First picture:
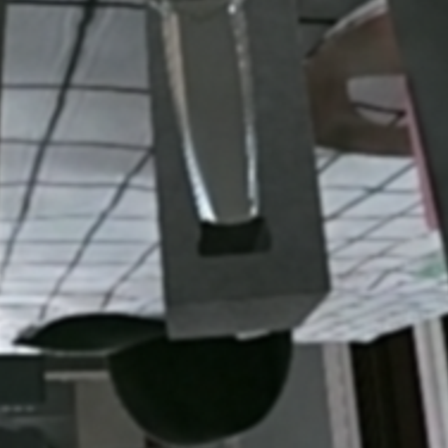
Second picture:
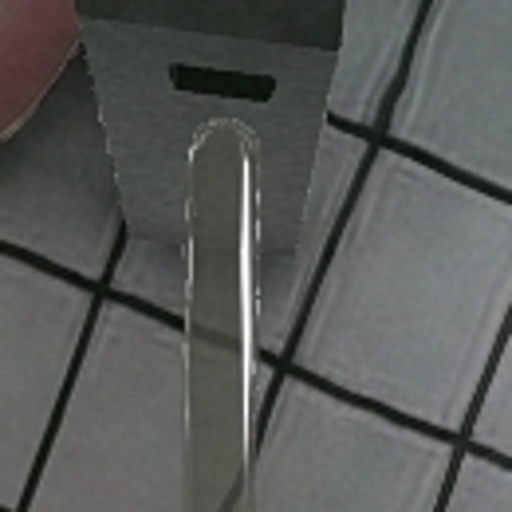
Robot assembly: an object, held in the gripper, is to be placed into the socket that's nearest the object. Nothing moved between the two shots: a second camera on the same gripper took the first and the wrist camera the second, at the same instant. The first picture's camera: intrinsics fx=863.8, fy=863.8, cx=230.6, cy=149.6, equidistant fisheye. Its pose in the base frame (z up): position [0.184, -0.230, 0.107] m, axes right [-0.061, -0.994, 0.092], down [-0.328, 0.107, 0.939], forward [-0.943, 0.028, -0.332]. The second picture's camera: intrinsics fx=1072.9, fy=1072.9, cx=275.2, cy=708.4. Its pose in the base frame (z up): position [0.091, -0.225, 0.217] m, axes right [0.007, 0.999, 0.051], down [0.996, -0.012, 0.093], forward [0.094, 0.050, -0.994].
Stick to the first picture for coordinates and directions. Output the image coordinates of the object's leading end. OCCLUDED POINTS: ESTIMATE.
[230, 216]

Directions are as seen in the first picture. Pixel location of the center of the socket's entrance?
[234, 236]

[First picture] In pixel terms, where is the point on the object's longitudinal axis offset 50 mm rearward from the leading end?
[217, 116]

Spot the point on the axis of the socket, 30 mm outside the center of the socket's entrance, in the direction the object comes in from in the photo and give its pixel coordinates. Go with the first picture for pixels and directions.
[243, 190]

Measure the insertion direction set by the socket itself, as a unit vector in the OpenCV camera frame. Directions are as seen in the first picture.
[-0.05, 0.34, 0.94]

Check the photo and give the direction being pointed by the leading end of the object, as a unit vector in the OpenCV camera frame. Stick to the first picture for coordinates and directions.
[0.03, 0.34, 0.94]

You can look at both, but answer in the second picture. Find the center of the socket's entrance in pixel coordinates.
[222, 83]

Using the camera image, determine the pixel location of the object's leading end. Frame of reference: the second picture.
[224, 121]

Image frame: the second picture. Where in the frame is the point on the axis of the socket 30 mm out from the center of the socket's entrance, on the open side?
[200, 315]

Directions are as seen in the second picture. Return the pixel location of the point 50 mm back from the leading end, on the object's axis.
[218, 495]

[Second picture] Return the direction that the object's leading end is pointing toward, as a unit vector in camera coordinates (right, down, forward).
[0.02, -0.99, -0.11]

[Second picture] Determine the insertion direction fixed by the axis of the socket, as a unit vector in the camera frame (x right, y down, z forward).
[0.10, -0.99, -0.09]

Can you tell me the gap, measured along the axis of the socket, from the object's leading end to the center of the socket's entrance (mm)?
3.4 mm

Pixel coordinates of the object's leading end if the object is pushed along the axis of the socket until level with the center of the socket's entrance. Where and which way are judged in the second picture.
[226, 95]

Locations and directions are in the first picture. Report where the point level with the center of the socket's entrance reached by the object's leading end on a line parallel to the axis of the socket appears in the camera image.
[229, 221]

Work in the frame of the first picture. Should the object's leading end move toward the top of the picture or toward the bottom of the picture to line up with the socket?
down

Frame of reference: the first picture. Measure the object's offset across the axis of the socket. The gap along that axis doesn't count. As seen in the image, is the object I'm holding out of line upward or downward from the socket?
upward

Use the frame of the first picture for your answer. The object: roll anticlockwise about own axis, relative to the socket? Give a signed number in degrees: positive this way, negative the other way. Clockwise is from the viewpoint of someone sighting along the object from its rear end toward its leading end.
-1.0
